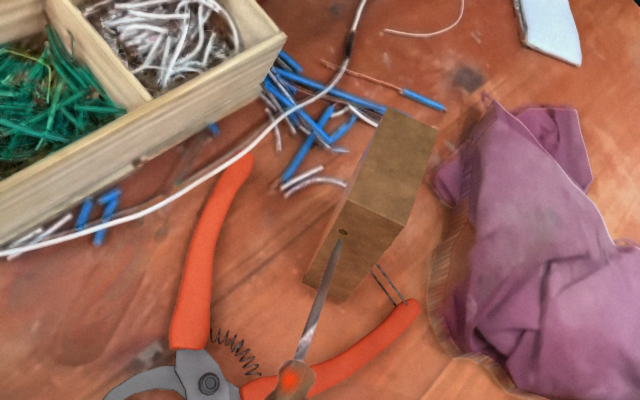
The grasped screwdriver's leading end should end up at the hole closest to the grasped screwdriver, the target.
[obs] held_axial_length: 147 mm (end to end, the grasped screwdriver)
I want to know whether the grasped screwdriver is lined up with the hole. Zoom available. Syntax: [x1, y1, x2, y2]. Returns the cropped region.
[280, 180, 390, 290]
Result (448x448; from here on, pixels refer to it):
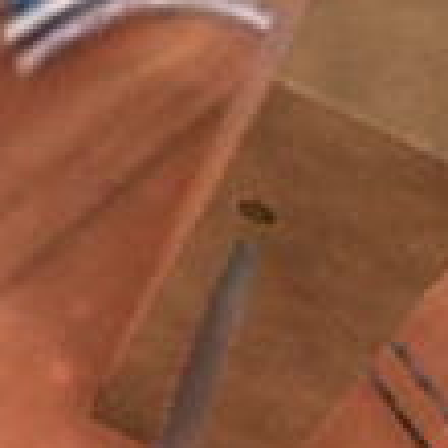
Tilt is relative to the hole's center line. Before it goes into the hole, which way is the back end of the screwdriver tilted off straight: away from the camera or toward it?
The back end is tilted 9° toward the camera.
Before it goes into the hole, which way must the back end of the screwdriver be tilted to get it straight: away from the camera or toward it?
The back end must be tilted 9° away from the camera.
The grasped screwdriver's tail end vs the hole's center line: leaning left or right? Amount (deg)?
Right, 3 degrees
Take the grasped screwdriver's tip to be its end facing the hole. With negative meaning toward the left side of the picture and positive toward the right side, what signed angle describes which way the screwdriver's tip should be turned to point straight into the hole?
+3°
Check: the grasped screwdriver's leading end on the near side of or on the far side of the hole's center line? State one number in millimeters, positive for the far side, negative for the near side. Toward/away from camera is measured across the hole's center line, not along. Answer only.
-3.4
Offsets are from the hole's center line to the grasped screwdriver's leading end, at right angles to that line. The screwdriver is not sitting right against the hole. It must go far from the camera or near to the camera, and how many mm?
Far from the camera, by 3.4 mm.
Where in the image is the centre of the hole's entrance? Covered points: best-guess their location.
(256,212)
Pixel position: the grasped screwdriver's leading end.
(245,246)
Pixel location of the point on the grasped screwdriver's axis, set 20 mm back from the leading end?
(199,382)
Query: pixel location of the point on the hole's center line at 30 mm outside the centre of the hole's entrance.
(166,426)
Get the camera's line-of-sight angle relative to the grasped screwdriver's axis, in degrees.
51 degrees
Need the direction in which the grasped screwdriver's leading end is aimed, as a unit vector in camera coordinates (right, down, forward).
[0.27, -0.69, 0.67]
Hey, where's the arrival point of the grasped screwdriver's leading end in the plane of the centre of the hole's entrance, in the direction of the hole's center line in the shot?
(265,199)
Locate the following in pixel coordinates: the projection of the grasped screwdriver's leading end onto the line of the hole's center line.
(236,259)
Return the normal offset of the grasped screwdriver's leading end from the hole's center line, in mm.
3.5 mm
